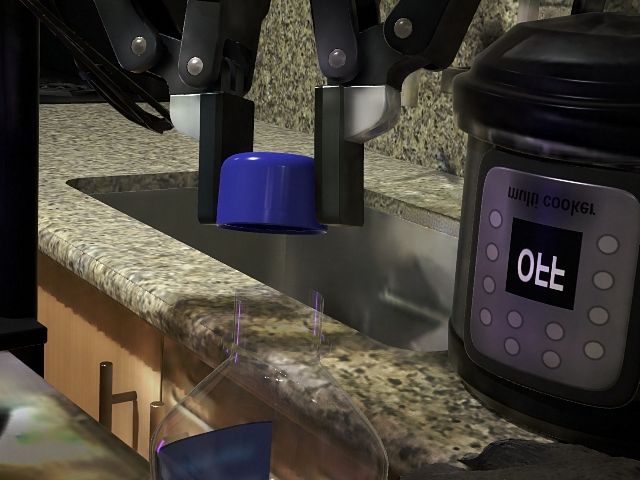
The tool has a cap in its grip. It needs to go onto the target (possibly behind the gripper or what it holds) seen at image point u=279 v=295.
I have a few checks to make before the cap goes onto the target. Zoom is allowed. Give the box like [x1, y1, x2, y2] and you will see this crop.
[140, 130, 380, 370]
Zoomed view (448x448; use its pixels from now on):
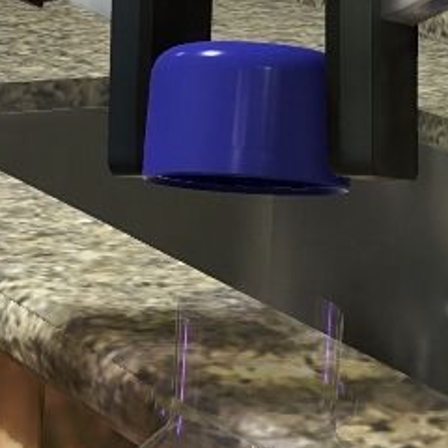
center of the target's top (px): (260, 309)
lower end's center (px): (246, 186)
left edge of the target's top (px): (175, 305)
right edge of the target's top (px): (344, 314)
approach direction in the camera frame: [-0.07, 0.97, 0.24]
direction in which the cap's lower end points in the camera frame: [-0.05, 1.00, -0.07]
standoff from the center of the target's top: 19 mm
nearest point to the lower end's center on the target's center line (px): (267, 187)
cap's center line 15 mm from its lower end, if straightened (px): (252, 87)

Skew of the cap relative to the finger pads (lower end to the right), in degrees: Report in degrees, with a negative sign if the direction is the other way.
-1

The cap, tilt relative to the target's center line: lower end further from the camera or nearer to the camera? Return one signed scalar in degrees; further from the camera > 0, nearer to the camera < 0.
-18

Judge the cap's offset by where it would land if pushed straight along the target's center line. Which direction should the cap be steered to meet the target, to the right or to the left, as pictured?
It should be steered to the right.

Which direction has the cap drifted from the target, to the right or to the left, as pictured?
It has drifted to the left.
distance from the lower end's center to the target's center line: 3 mm
